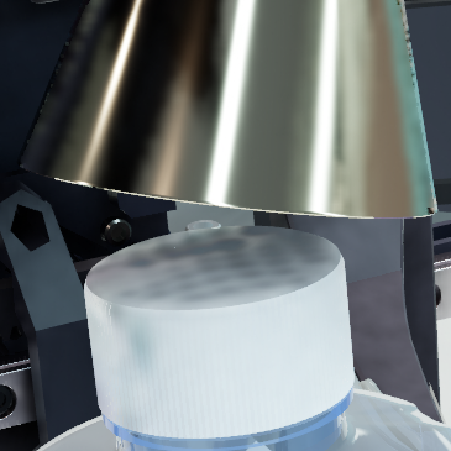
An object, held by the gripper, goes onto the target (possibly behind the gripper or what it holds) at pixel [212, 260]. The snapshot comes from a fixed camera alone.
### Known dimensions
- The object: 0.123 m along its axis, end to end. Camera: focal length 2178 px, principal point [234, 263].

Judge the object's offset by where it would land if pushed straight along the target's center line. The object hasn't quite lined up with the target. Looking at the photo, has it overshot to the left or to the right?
It has overshot to the right.

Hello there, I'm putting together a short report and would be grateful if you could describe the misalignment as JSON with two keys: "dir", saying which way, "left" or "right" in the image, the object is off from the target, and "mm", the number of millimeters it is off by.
{"dir": "right", "mm": 2.7}

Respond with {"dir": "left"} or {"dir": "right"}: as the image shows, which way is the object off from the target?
{"dir": "right"}

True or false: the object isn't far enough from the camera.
True

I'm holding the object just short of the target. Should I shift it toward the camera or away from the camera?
I should shift it away from the camera.

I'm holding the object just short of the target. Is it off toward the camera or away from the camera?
It's off toward the camera.

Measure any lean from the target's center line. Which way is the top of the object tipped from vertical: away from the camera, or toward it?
away

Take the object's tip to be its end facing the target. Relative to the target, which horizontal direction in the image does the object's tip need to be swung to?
Right

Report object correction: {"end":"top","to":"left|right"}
{"end":"top","to":"left"}
